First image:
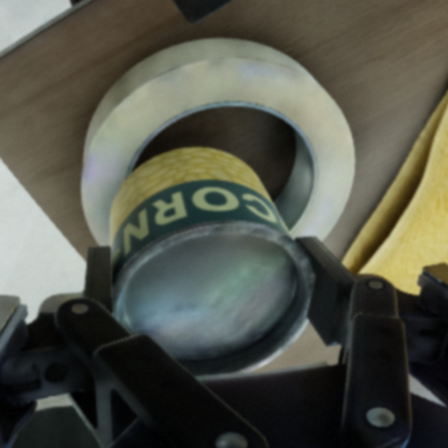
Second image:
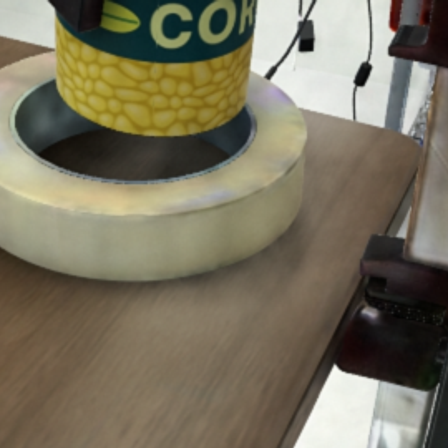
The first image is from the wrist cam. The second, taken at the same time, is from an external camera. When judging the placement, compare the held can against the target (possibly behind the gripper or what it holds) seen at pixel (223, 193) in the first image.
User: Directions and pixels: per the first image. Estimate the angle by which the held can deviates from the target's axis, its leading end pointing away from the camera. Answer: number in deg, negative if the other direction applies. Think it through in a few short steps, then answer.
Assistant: If it were straight, the held can would be seen about 37° from end-on
It's seen about 33° from end-on
Its back end leans 37 - 33 = 4° toward the camera, so its leading end points away from the camera
Answer: +4
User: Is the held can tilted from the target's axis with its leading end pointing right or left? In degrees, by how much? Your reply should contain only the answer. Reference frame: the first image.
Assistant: Left, 2°
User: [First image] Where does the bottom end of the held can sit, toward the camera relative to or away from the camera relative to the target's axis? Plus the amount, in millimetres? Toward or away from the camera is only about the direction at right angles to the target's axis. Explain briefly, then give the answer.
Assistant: The first image: leading end at (190, 219), target at (223, 193)
The second image: leading end at (153, 85), target at (135, 119)
Let g be the gap along the axis, d the offset away from the first image's camera, and s the offset to the right in the first image
s ≈ -15.7 mm
In the first image it looks 5.8 mm out along the axis: 0.58 g + 0.81 d + 0.05 s = 5.8
In the second image it looks 11.5 mm out along the axis: 0.88 g + 0.3 d - 0.38 s = 11.5
Solving: g = 4.7 mm, d = 4.8 mm
Answer: Away, 4.8 mm
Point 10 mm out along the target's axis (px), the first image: (228, 207)
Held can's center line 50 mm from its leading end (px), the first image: (211, 302)
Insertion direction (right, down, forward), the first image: [-0.02, -0.48, 0.88]
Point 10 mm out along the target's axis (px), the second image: (134, 91)
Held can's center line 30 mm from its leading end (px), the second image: (157, 3)
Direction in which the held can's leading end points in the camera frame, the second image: [-0.16, 0.74, 0.65]
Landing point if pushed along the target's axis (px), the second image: (153, 97)
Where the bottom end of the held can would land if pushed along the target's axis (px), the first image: (188, 212)
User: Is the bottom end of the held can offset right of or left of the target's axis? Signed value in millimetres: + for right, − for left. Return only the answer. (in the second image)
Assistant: +6.0
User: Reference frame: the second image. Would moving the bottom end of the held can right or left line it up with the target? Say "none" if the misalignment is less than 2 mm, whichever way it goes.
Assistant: Left
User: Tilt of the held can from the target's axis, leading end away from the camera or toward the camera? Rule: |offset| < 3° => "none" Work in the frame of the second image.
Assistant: Away
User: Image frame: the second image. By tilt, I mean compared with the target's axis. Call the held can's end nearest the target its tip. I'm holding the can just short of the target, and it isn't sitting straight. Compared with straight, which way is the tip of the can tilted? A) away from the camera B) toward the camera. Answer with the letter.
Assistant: A
